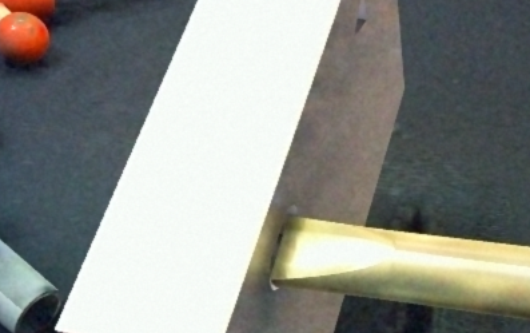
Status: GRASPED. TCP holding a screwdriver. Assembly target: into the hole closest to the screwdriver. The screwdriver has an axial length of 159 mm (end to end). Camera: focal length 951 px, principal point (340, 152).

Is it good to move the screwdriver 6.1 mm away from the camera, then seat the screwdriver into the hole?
No. Tilt the screwdriver's rear end 5 deg down in the image and 5 deg away from the camera, pivoting on its leading end. Then make that move, and guide it straight in.
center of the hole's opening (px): (284, 247)
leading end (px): (280, 250)
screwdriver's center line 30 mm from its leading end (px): (454, 273)
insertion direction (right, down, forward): [-0.96, -0.19, 0.22]
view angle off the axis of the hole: 75 deg
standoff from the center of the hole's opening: 1.1 mm
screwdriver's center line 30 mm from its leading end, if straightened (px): (454, 289)
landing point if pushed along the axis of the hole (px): (274, 249)
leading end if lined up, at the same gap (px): (290, 248)
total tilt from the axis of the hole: 7 deg
